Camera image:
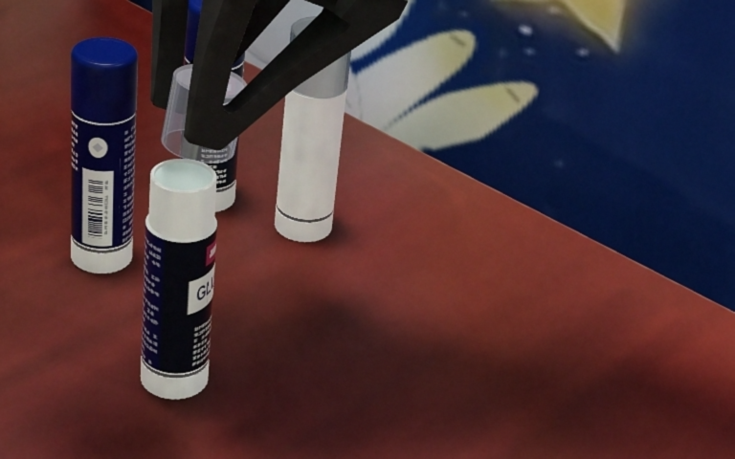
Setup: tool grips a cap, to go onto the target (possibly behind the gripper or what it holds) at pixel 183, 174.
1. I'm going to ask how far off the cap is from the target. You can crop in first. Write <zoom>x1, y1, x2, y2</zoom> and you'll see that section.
<zoom>110, 70, 300, 260</zoom>
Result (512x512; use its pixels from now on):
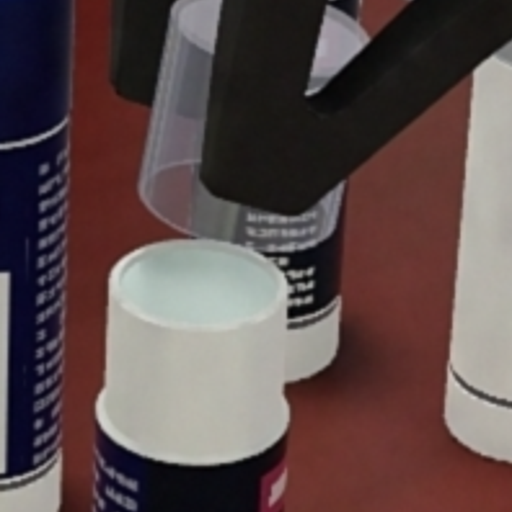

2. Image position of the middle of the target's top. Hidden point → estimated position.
(199, 282)

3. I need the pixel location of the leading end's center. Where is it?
(237, 204)

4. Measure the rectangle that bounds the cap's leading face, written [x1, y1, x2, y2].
[137, 159, 335, 252]

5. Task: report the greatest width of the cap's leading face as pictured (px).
202

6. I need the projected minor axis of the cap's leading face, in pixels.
85

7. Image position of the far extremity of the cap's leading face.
(237, 162)

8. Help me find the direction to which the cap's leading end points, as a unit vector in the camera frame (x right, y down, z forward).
[-0.23, 0.86, 0.45]

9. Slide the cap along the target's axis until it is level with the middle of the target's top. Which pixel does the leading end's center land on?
(233, 276)

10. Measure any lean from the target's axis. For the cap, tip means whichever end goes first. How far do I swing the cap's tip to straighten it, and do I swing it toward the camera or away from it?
4°, away from the camera

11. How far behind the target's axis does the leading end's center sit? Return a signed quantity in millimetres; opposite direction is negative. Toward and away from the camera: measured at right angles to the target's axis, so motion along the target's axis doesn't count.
+2

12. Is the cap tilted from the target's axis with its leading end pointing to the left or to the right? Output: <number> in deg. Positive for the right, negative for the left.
-8

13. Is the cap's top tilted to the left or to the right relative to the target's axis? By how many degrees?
8° right

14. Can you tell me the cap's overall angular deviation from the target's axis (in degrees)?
9
